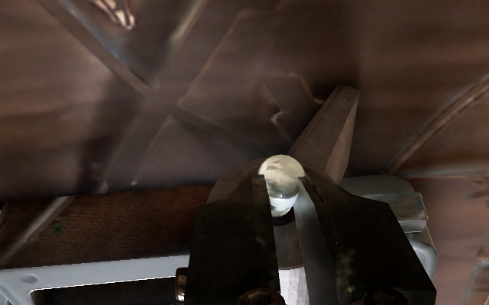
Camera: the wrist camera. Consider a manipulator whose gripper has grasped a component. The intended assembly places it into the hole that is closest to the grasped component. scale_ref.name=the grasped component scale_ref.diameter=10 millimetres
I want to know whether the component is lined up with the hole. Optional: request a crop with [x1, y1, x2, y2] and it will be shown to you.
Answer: [210, 90, 380, 260]
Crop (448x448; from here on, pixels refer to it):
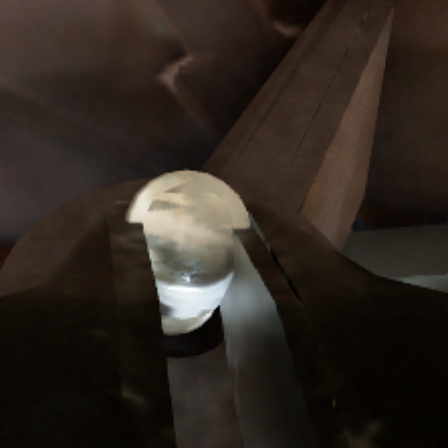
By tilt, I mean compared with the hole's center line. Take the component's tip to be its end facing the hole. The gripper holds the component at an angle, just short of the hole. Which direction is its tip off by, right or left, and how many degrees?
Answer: Left, 3 degrees
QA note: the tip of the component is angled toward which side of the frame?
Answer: Left
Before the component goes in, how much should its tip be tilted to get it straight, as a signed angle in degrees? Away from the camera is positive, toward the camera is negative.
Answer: -28°
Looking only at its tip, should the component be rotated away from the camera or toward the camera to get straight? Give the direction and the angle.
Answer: Toward the camera, 28°
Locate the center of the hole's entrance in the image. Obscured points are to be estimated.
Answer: [176, 309]
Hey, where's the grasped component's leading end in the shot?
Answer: [170, 289]
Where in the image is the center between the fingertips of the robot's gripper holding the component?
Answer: [175, 226]
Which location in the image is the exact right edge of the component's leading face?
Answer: [218, 291]
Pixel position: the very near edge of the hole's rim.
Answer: [174, 358]
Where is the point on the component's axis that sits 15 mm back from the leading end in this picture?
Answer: [181, 250]
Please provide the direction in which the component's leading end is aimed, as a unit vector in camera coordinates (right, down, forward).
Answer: [-0.01, 0.29, 0.96]
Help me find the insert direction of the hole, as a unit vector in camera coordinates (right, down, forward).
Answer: [0.02, 0.71, 0.71]
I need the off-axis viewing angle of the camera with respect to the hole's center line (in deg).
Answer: 40
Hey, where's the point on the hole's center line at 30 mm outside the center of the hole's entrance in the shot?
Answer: [185, 71]
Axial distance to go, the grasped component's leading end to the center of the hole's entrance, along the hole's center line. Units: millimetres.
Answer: 3 mm
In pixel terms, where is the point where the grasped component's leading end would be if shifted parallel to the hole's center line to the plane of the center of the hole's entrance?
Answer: [169, 309]
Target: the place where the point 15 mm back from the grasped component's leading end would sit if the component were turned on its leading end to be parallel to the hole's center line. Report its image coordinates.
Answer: [174, 176]
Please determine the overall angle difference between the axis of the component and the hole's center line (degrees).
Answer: 28
